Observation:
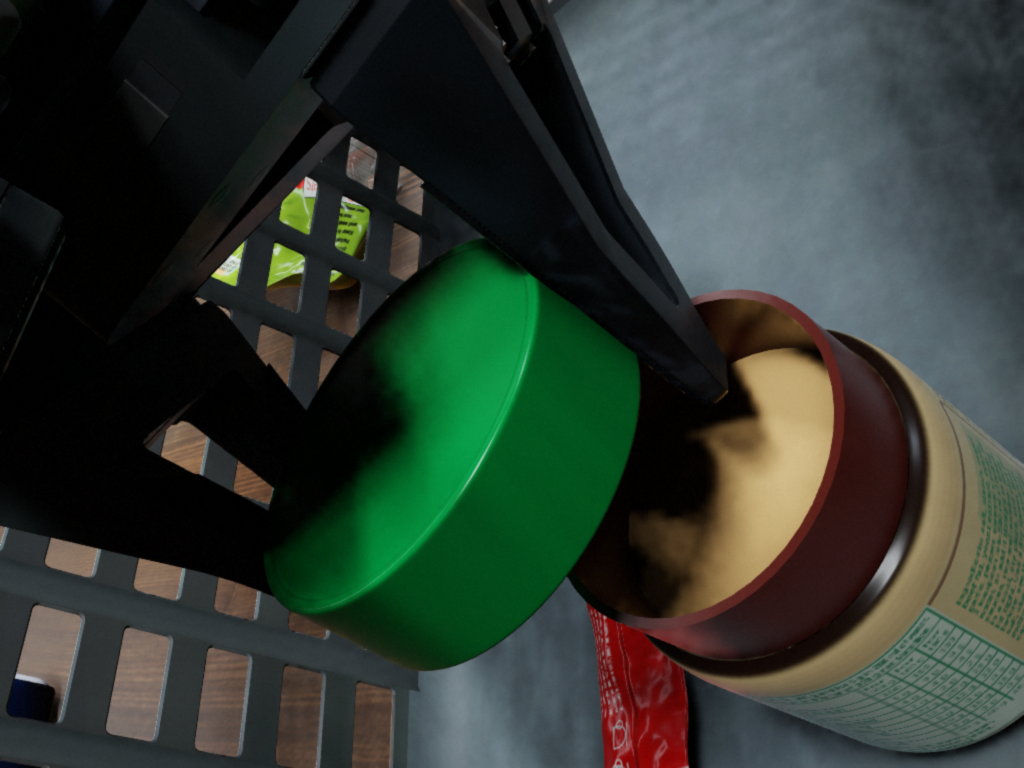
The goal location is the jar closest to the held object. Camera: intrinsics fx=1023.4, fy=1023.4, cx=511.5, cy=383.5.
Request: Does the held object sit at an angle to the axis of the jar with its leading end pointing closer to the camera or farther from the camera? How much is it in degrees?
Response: closer, 6°
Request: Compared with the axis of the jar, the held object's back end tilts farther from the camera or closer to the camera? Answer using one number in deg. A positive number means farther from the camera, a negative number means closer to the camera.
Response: 6
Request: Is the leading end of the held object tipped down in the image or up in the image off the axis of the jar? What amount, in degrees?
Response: down, 5°
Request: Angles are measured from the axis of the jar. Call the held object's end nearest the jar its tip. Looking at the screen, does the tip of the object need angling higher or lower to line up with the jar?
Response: Higher
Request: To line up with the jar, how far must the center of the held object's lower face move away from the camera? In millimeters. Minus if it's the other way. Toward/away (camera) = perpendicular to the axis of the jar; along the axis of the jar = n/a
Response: -14.5
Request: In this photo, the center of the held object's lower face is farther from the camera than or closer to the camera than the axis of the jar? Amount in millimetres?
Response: farther, 14.5 mm
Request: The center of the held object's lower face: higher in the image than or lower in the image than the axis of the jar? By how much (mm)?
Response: lower, 18.2 mm
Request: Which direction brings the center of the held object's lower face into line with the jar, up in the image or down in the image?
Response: up
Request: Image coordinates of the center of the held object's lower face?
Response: (488, 474)
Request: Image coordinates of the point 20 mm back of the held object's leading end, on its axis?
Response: (392, 415)
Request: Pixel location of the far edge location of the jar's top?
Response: (576, 403)
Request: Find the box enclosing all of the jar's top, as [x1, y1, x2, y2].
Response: [550, 290, 846, 630]
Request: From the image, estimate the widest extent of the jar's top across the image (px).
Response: 364 px
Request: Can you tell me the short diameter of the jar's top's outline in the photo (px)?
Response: 263 px
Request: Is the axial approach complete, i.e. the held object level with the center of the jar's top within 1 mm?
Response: no
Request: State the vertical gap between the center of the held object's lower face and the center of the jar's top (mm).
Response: 21.5 mm
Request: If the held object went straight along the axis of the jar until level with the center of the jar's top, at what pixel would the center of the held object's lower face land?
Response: (578, 517)
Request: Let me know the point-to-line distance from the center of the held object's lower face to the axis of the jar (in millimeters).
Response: 23.2 mm
